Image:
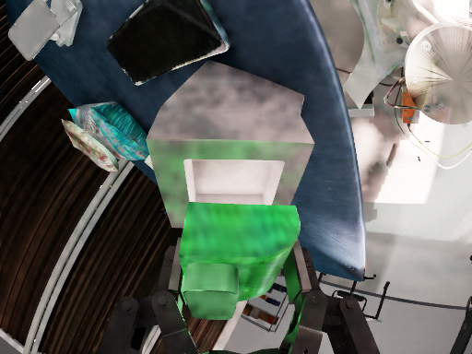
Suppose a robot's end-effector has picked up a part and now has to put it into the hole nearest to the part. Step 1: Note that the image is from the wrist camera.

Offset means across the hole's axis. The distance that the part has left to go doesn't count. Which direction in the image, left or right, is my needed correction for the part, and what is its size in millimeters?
Left, 2.9 mm
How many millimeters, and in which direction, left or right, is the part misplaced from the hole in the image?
2.9 mm, right
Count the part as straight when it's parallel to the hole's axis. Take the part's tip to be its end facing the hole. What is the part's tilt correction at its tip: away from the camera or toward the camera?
The tip needs 8° toward the camera.
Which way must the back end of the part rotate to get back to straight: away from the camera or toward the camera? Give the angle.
Away from the camera, 8°
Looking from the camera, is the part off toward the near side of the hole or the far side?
Far side
